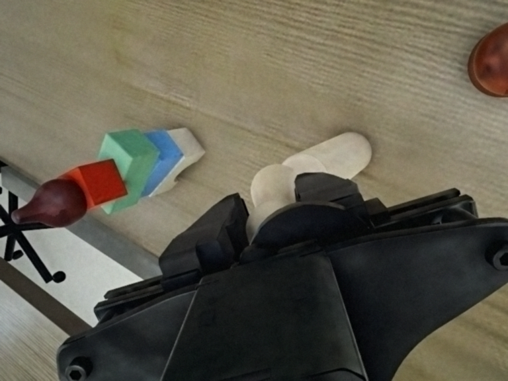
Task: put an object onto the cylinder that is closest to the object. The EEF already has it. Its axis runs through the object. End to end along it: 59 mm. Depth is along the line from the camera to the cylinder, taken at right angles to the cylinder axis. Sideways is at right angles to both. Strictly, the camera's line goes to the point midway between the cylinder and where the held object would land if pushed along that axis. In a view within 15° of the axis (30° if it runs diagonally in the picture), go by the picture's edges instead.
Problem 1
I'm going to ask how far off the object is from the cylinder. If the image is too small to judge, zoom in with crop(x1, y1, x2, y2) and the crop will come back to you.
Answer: crop(170, 70, 350, 250)
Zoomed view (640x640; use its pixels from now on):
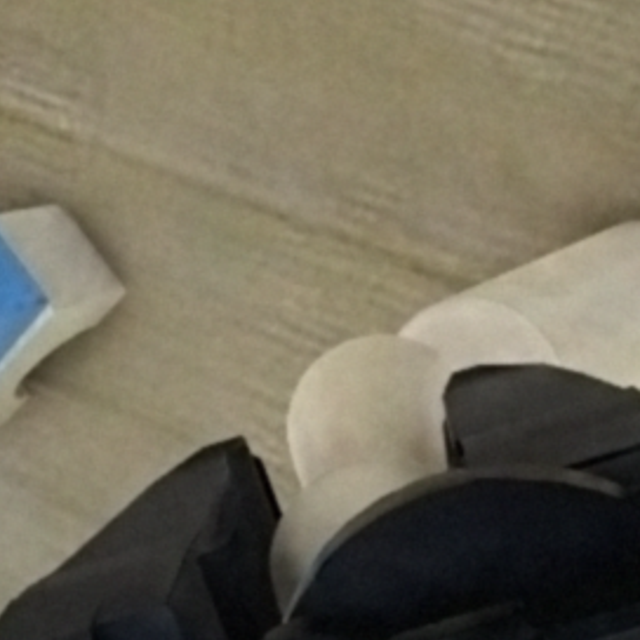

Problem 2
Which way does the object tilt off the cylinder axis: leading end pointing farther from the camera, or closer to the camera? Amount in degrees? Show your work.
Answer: Leading end at (382, 426)
20 mm back along its center line: (382, 473)
If it were straight, that would be at (304, 470)
The difference has a component of 54.8 px closer to the camera
At about 7.32 px/mm, that's 54.8 / 7.32 = 7.5 mm
Its back end leans asin(7.5 / 20) = 22° that way, so its leading end points farther from the camera
Answer: 22 degrees farther

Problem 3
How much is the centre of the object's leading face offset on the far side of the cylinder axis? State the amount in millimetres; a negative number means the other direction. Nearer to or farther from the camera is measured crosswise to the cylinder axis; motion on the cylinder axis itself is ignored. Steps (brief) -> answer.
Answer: Leading end at (382, 426), cylinder at (468, 398)
Gap along the axis ≈ 29.0 mm
Pushed straight on, it lands at (471, 375)
Its miss has a component of 14.3 px closer to the camera
Scale that way ≈ 6.16 px/mm
Offset = 14.3 / 6.16 = 2.3 mm
Answer: -2.3

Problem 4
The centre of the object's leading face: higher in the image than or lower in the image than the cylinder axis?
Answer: higher

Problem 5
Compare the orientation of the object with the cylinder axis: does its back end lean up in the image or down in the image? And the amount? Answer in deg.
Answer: 14 degrees down

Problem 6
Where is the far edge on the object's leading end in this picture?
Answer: (307, 480)

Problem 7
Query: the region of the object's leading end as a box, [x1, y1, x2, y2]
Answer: [287, 333, 477, 515]

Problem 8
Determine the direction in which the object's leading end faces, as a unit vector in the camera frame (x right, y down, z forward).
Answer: [0.06, -0.27, 0.96]

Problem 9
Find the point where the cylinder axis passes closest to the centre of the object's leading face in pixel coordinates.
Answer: (379, 451)

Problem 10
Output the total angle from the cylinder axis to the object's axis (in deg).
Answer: 26
